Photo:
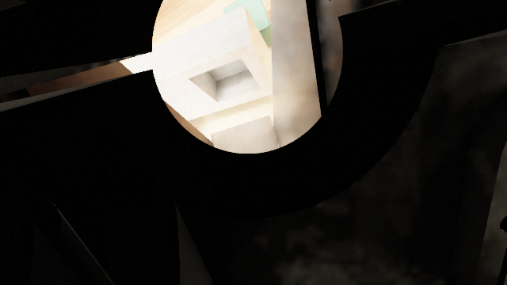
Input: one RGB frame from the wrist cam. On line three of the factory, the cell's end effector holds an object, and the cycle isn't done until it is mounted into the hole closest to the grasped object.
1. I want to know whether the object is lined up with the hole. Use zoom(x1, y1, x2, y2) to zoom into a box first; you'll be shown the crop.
zoom(140, 0, 340, 200)
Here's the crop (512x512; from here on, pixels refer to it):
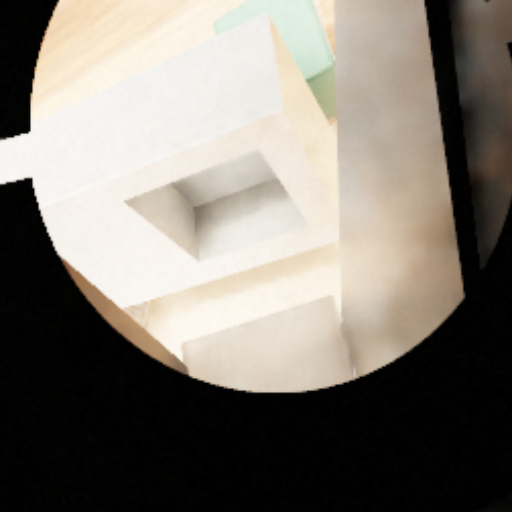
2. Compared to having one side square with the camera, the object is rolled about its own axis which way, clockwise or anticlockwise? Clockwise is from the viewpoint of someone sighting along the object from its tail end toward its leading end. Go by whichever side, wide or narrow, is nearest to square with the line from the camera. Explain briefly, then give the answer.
Across its leading end, its midline runs from (211, 364) to (346, 322)
Square to the camera, that would run from (206, 359) to (347, 329)
So it's rolled about 13° anticlockwise
Answer: anticlockwise
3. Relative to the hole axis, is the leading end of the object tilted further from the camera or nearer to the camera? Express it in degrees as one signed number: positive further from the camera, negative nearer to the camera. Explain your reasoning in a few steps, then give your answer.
If it were straight, the object would be seen about 71° from end-on
It's seen about 66° from end-on
Its tail end leans 71 - 66 = 5° nearer to the camera, so its leading end points further from the camera
Answer: +5
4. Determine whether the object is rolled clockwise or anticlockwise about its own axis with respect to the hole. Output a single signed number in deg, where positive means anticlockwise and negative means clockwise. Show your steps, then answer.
Across its leading end, its midline runs from (211, 364) to (346, 322)
Matched to the hole, that would run from (214, 366) to (345, 320)
So it's rolled about 5° clockwise
Answer: -5
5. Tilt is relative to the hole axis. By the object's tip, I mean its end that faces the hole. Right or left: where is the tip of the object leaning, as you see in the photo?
left
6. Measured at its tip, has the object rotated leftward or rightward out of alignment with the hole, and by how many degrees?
Leftward, 3°
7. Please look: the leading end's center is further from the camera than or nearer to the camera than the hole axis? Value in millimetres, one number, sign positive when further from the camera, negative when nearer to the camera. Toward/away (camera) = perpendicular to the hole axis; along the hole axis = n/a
-5.7
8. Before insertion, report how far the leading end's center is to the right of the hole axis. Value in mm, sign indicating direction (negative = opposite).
+8.0
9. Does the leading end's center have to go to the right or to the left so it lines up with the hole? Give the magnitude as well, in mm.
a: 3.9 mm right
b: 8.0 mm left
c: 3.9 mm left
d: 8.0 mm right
b
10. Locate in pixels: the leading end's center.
(277, 344)
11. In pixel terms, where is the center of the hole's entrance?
(224, 214)
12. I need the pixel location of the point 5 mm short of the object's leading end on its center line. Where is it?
(282, 366)
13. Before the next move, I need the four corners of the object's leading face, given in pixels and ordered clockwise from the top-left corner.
(178, 340), (331, 290), (358, 347), (237, 383)
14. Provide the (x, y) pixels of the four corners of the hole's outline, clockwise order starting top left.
(122, 201), (258, 148), (310, 225), (199, 262)
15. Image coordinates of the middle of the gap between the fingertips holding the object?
(278, 395)
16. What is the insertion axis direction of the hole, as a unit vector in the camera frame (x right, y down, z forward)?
[-0.14, -0.95, 0.29]
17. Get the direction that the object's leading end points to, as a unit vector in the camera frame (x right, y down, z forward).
[-0.20, -0.91, 0.37]
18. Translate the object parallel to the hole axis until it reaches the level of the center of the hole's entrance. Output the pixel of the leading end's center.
(256, 196)
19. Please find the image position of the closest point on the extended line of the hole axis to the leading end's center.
(240, 357)
